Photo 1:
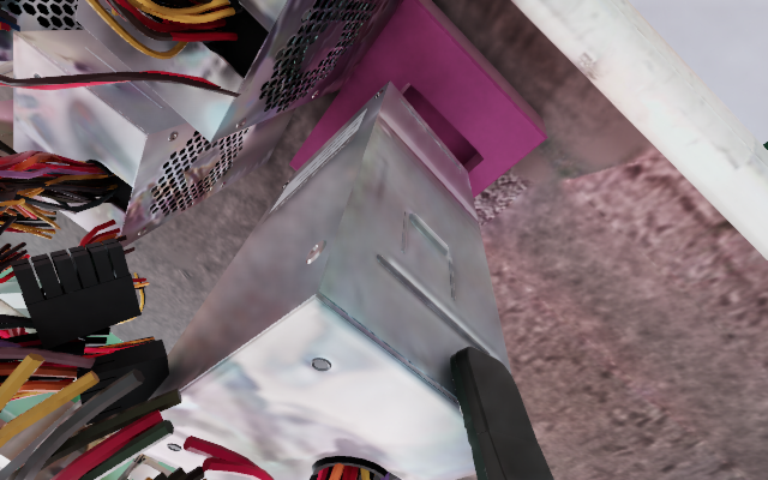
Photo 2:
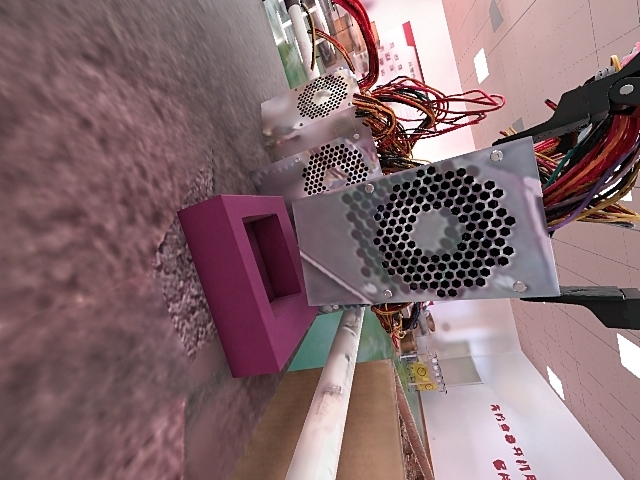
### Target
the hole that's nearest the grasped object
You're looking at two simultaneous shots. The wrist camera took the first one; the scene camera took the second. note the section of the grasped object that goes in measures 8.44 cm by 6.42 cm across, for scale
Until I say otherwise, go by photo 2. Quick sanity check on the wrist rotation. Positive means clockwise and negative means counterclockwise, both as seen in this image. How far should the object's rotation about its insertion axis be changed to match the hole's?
-7°

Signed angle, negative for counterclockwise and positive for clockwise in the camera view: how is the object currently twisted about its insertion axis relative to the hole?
7°

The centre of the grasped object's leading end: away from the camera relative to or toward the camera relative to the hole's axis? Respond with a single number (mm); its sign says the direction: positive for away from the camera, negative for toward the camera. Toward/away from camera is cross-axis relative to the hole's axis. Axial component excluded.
10.5

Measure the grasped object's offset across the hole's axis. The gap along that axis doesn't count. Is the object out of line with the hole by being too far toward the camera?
No

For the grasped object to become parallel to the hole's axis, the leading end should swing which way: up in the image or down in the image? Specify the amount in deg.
6° down

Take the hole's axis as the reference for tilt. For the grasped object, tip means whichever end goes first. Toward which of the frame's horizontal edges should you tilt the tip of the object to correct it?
Toward the bottom edge

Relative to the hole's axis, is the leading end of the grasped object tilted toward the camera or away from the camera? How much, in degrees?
11° away
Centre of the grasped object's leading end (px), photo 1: (374, 176)
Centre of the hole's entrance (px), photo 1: (401, 167)
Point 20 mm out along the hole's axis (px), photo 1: (393, 178)
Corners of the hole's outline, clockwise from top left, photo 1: (408, 80), (485, 158), (396, 236), (330, 175)
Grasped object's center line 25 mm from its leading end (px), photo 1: (368, 197)
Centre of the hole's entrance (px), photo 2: (276, 260)
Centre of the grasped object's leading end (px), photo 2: (318, 249)
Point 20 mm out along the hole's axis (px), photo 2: (296, 254)
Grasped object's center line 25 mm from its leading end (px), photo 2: (344, 245)
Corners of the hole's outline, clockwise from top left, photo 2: (241, 217), (276, 212), (302, 292), (275, 321)
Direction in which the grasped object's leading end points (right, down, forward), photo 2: [-0.87, 0.15, 0.47]
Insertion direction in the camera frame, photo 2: [-0.92, 0.26, 0.29]
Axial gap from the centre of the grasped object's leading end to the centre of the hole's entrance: 37.8 mm
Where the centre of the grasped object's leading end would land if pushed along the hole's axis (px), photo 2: (281, 259)
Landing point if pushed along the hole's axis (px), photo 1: (392, 155)

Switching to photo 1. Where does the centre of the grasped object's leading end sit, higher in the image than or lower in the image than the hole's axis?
Higher

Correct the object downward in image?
Yes
